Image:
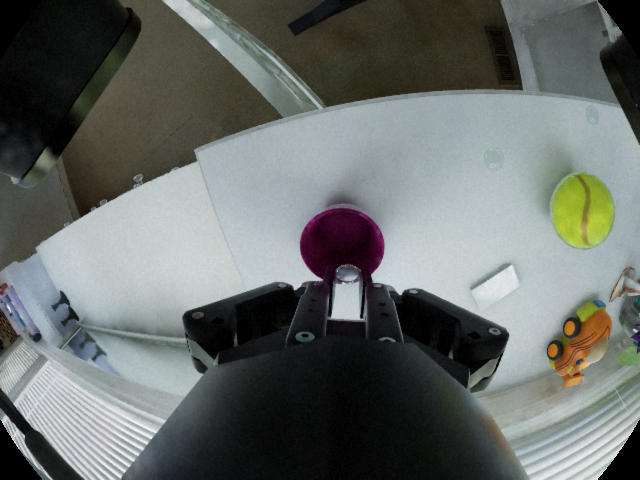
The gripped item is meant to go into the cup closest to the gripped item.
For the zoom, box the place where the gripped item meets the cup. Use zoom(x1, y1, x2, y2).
zoom(250, 160, 420, 330)
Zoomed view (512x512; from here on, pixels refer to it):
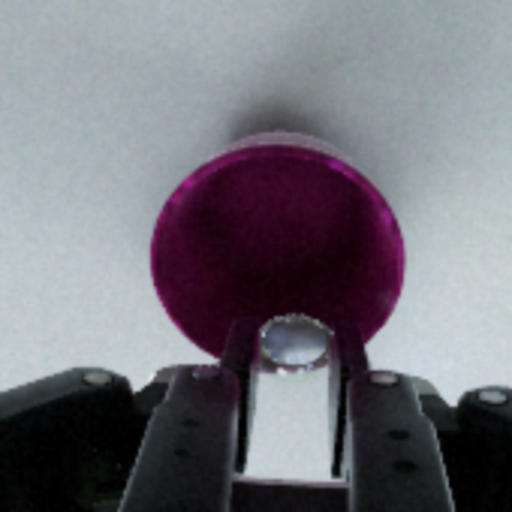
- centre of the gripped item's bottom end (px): (295, 342)
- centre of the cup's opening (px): (276, 269)
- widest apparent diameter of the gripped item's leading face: 81 px
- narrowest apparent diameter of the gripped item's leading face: 60 px
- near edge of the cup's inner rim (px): (283, 155)
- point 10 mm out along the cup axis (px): (274, 291)
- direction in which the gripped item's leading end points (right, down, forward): [0.11, -0.56, 0.82]
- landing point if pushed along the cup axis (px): (295, 332)

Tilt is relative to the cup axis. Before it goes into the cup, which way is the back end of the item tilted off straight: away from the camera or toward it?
The back end is tilted 8° away from the camera.

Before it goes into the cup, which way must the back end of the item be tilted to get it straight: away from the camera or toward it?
The back end must be tilted 8° toward the camera.

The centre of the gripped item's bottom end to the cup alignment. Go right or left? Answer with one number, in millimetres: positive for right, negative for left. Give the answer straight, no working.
-5.6

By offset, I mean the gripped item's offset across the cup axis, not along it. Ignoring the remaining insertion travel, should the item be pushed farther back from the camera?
No.

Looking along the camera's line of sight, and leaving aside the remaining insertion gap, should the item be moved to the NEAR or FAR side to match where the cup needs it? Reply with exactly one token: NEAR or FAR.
NEAR
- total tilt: 8 deg
